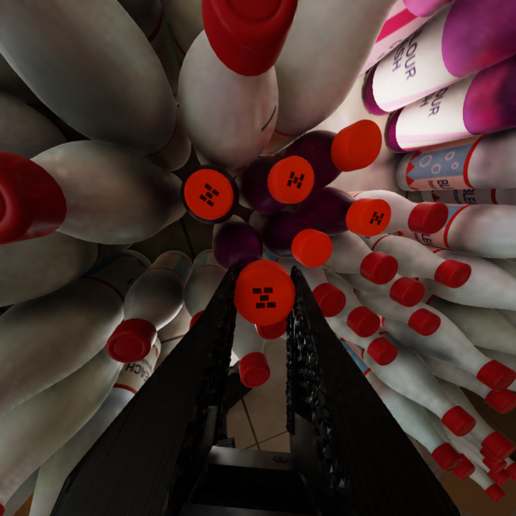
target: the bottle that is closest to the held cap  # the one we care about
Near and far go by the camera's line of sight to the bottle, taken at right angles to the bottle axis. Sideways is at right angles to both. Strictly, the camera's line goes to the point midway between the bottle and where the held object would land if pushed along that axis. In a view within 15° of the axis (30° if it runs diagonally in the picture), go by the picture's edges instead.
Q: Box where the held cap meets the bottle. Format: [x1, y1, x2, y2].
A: [180, 230, 310, 360]
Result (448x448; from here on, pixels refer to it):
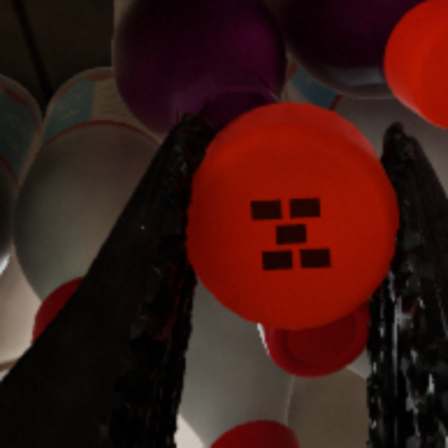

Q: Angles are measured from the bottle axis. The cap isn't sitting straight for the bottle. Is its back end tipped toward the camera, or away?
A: Toward

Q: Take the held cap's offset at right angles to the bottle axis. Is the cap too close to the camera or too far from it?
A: Too close

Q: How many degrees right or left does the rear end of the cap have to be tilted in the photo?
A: 9° right.

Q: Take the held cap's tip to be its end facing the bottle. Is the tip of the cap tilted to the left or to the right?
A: The tip is tilted to the right.
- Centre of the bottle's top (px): [237, 137]
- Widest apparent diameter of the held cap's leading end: 193 px
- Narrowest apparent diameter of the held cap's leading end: 184 px
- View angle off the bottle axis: 24°
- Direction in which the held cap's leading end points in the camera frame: [0.02, -0.15, 0.99]
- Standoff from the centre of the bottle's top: 3.8 cm
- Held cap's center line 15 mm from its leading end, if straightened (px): [318, 247]
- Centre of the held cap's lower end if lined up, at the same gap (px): [279, 225]
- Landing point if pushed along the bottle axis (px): [244, 114]
